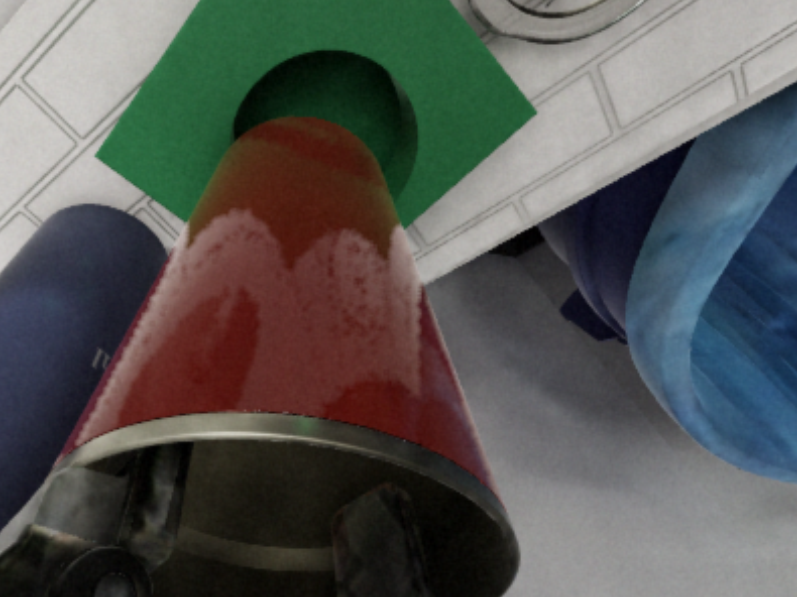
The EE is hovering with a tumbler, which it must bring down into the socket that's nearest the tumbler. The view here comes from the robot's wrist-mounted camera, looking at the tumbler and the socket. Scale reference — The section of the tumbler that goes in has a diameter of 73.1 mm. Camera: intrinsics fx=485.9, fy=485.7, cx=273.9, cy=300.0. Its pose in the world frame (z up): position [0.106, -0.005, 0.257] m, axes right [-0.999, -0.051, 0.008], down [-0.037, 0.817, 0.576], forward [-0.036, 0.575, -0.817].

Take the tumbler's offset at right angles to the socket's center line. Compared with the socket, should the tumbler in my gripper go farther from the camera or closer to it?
It should go closer to the camera.

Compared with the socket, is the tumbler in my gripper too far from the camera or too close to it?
It's too far from the camera.

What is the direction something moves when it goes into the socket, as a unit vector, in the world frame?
[0.00, 0.00, -1.00]

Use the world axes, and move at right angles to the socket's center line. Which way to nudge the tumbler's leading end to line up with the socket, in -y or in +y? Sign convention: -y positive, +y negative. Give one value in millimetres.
17.7

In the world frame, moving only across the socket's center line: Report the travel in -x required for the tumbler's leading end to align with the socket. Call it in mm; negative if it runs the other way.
8.8

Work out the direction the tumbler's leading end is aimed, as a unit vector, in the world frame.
[-0.08, -0.09, -0.99]

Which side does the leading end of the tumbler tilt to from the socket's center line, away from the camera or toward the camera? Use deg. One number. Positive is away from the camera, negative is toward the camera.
-4.0
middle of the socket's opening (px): [323, 154]
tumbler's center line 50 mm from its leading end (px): [292, 274]
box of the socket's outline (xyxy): [230, 50, 418, 237]
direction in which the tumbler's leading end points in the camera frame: [0.08, -0.64, 0.76]
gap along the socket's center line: 4.8 mm
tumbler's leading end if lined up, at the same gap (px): [324, 158]
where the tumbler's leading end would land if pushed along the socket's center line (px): [297, 195]
